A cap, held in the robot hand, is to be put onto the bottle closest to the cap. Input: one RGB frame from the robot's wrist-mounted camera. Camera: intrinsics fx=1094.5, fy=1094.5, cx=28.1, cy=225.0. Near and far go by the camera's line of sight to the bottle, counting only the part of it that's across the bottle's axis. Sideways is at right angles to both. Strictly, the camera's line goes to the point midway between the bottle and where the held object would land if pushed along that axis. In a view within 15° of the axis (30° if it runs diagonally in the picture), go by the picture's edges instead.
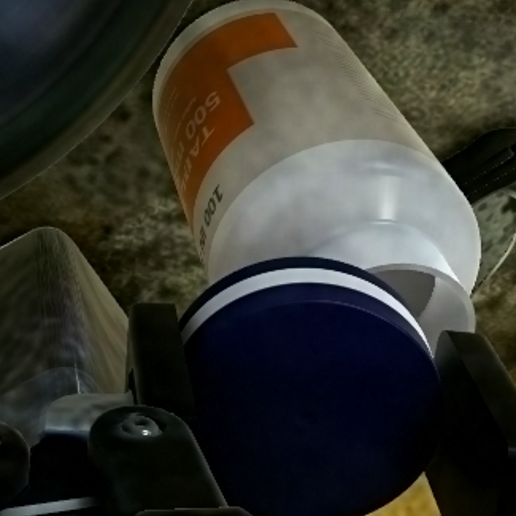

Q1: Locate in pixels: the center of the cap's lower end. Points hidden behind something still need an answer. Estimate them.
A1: (294, 371)

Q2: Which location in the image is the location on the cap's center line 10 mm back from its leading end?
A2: (302, 407)

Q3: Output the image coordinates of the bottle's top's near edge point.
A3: (353, 272)

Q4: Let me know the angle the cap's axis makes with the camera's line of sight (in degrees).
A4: 32

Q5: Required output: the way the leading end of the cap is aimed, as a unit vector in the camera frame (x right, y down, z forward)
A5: [0.10, -0.40, 0.91]

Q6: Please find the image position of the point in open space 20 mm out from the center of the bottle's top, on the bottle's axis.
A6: (424, 418)

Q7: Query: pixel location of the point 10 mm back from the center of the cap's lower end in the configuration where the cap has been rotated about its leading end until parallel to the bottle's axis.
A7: (312, 414)

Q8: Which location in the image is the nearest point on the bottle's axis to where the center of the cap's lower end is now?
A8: (415, 400)

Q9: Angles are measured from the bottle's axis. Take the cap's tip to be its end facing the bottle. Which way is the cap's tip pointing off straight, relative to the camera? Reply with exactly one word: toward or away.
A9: away

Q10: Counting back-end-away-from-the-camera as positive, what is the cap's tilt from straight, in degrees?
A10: -11 degrees

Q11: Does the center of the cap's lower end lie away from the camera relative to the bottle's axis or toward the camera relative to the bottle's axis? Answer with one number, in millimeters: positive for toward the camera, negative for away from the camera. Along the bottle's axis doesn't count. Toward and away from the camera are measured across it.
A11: 15.2

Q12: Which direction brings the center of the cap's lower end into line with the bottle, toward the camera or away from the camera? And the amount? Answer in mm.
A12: 15.2 mm away
